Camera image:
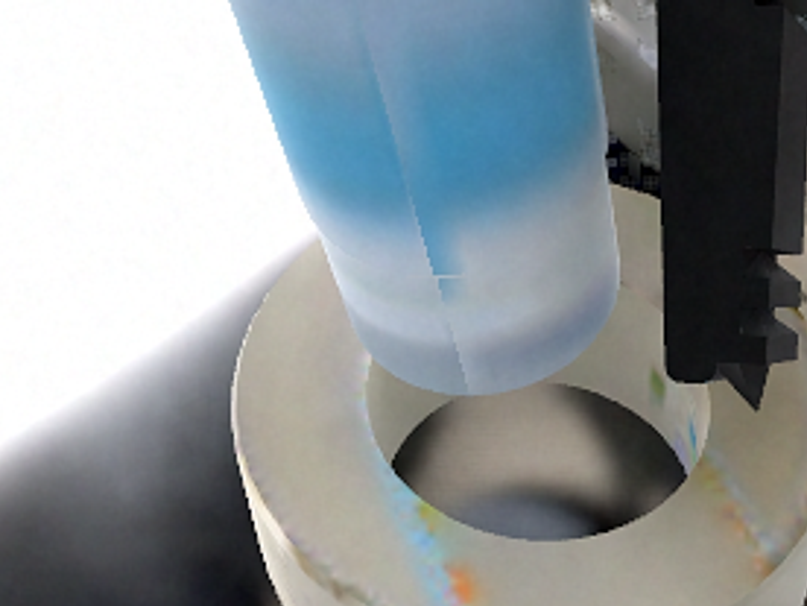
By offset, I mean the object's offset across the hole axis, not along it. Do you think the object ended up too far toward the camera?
No
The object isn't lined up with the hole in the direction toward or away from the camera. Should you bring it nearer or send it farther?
Nearer
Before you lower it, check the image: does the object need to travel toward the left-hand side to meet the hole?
No
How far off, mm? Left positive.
4 mm
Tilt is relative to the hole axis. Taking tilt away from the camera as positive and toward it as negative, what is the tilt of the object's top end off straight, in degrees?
-2°
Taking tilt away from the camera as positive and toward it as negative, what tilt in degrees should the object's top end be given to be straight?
+2°
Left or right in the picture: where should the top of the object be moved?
Right
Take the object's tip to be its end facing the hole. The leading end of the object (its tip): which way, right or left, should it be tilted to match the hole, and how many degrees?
Left, 7°
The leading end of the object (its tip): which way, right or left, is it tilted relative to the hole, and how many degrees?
Right, 7°
